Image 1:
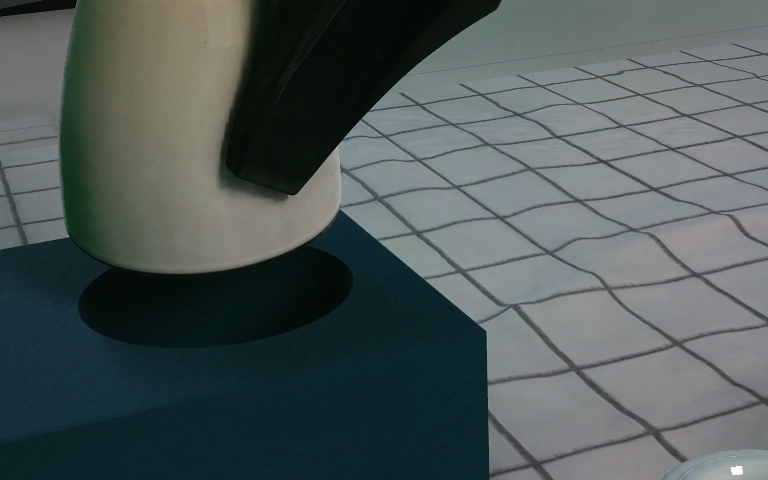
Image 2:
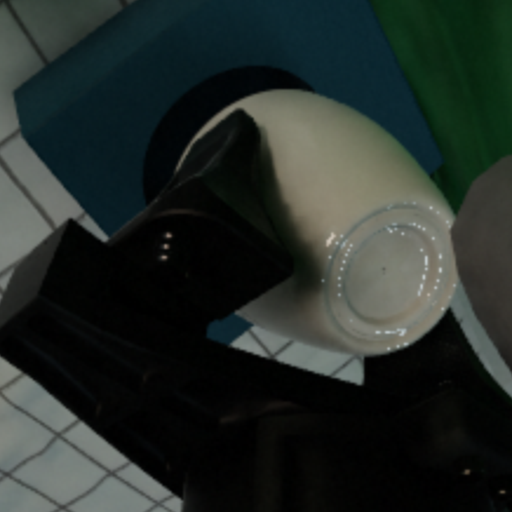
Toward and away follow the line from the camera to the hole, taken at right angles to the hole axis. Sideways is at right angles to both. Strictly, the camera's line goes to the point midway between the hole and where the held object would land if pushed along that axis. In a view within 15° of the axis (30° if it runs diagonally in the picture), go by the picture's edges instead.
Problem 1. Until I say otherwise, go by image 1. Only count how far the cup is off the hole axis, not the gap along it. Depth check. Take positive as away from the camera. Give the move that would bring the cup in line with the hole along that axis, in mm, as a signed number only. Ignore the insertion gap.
-3.0
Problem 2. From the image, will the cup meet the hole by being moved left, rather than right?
No
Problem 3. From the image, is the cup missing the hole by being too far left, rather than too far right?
Yes
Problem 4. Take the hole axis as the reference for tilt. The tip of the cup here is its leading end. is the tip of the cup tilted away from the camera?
yes
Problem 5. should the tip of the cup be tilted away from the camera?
no
